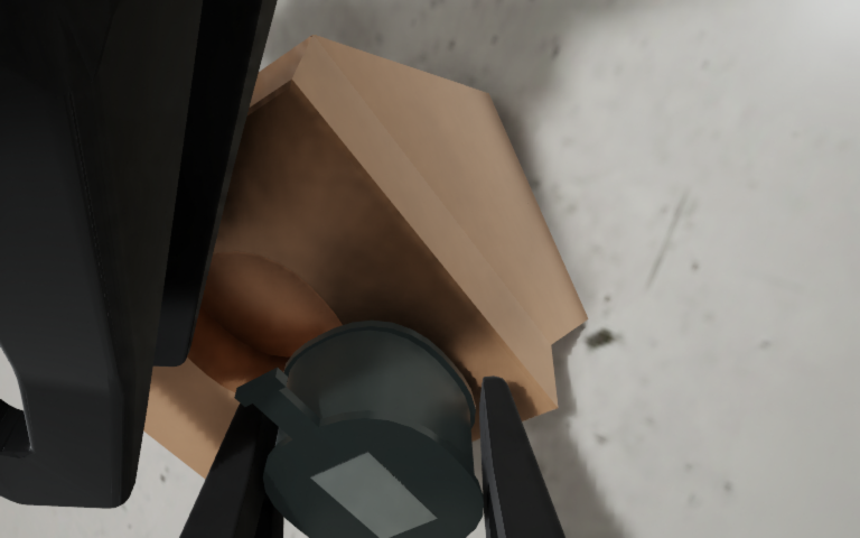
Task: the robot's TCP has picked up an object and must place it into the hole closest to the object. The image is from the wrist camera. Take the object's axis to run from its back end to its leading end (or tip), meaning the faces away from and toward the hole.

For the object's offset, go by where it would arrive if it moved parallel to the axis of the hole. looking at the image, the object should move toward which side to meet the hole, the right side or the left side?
the left side

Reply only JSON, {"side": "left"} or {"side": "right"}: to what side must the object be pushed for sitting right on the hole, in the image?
{"side": "left"}

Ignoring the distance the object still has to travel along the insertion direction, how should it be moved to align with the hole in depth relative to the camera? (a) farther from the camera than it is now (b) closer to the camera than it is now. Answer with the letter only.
b

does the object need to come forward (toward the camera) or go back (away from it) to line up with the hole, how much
forward, 0.7 mm

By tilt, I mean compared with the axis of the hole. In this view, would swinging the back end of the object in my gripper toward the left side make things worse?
No

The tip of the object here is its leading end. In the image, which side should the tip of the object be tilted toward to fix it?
Right

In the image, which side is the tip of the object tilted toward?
Left
